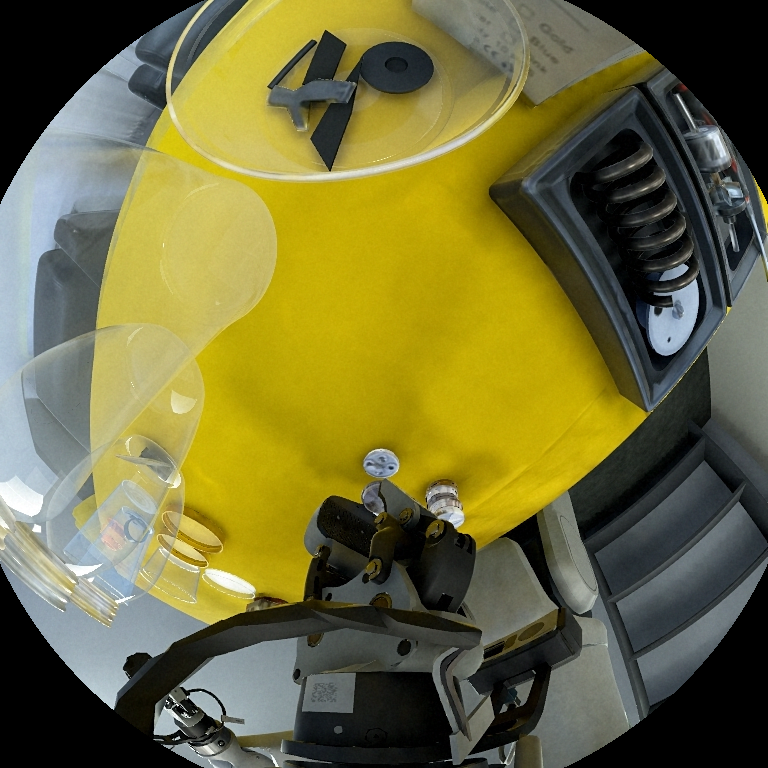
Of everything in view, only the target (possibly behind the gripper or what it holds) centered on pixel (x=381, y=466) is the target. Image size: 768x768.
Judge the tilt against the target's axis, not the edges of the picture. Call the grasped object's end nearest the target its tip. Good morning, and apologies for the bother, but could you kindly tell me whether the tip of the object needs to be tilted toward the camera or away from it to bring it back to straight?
Toward
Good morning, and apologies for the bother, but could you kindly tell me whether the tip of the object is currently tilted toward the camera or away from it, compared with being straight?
Away
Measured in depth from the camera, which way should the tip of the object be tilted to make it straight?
Toward the camera
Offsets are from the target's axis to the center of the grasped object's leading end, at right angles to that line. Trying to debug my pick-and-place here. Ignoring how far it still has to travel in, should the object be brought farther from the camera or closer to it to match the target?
Closer
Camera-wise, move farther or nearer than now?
Nearer
